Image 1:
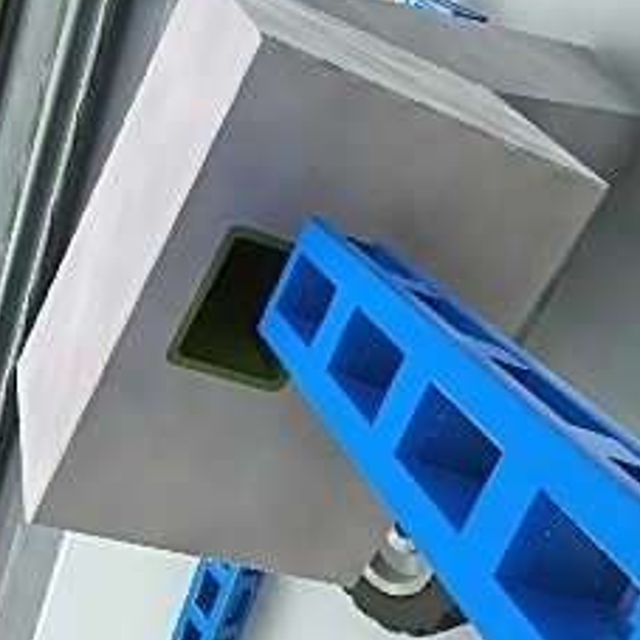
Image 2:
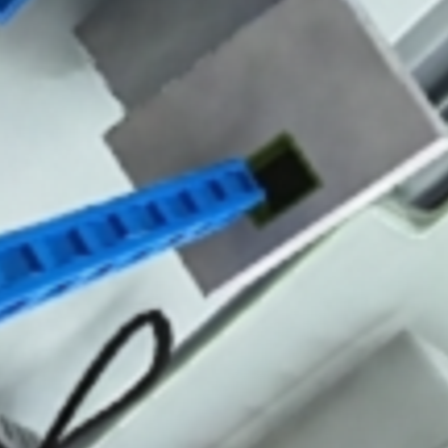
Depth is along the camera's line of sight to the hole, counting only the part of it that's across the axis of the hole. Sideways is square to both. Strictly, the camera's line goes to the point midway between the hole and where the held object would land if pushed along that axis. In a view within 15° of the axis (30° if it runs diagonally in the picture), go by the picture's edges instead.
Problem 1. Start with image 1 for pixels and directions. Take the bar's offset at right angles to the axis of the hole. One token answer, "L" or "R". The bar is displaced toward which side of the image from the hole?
R

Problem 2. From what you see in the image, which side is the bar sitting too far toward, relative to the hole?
The right

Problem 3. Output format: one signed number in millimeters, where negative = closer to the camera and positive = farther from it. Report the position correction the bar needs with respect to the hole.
2.4

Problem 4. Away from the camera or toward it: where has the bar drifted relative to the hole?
Toward it

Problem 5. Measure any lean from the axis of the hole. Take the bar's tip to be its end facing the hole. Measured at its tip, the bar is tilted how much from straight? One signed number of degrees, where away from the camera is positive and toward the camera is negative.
+8°

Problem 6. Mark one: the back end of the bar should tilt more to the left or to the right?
left
